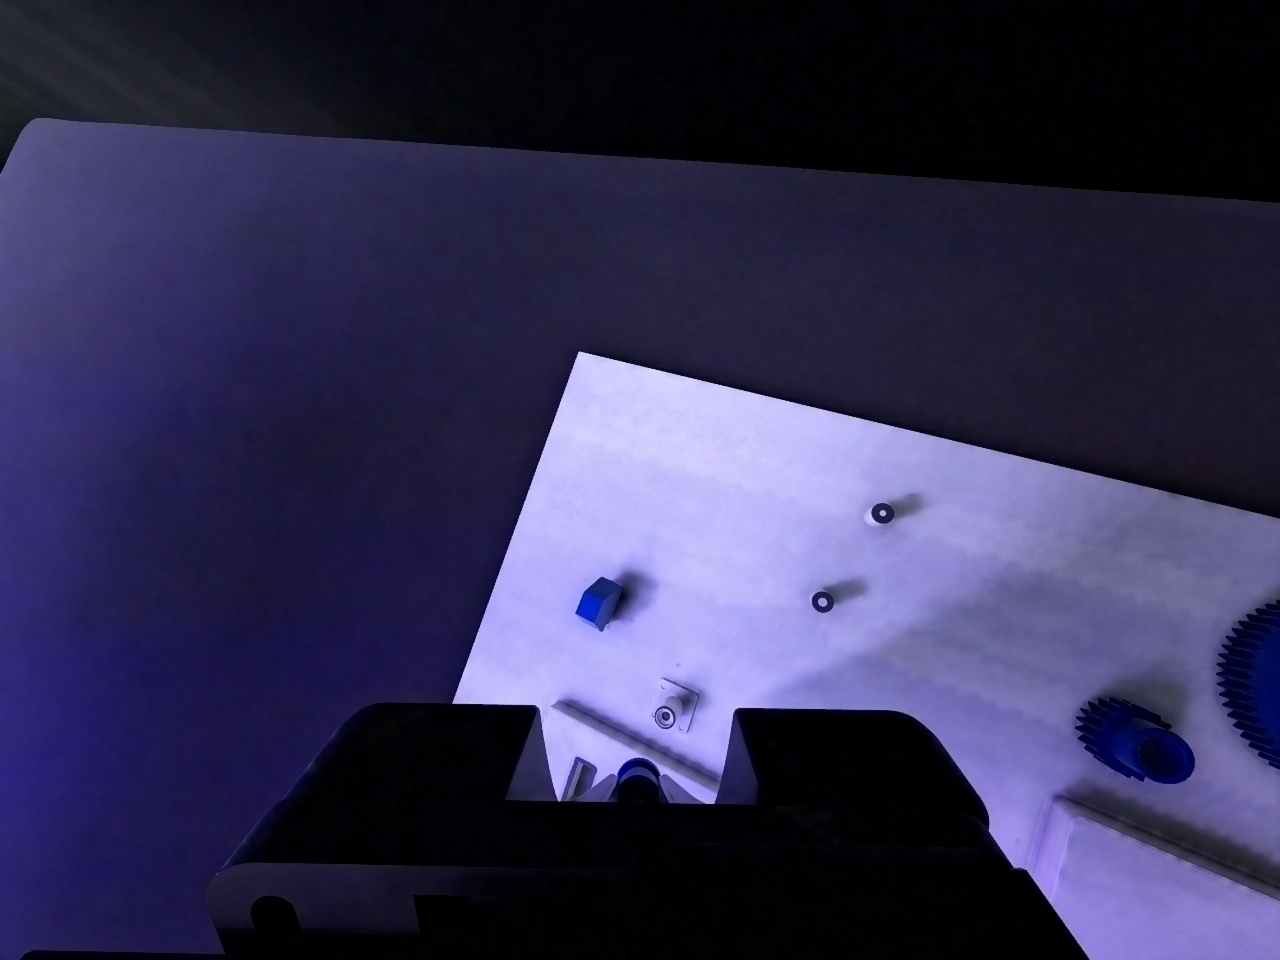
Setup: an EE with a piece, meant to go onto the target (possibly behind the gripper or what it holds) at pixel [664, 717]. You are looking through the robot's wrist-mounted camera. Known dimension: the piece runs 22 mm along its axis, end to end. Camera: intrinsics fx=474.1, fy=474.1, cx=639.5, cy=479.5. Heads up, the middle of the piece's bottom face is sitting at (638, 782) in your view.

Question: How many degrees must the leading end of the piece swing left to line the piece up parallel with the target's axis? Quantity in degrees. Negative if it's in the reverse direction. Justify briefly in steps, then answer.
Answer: Leading end at (638, 782)
10 mm back along its center line: (639, 795)
If it were straight, that would be at (629, 797)
The difference has a component of 9.2 px right
At about 3.28 px/mm, that's 9.2 / 3.28 = 2.8 mm
Its back end leans asin(2.8 / 10) = 16° that way, so its leading end points left
Answer: -16
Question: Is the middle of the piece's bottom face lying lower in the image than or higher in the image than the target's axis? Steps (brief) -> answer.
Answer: Leading end at (638, 782), target at (664, 717)
Gap along the axis ≈ 37.0 mm
Pushed straight on, it lands at (665, 740)
Its miss has a component of 22.1 px down in the image
Scale that way ≈ 2.74 px/mm
Offset = 22.1 / 2.74 = 8.1 mm
Answer: Lower
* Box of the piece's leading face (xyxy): [615, 757, 661, 808]
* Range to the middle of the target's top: 20.8 cm
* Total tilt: 17 deg
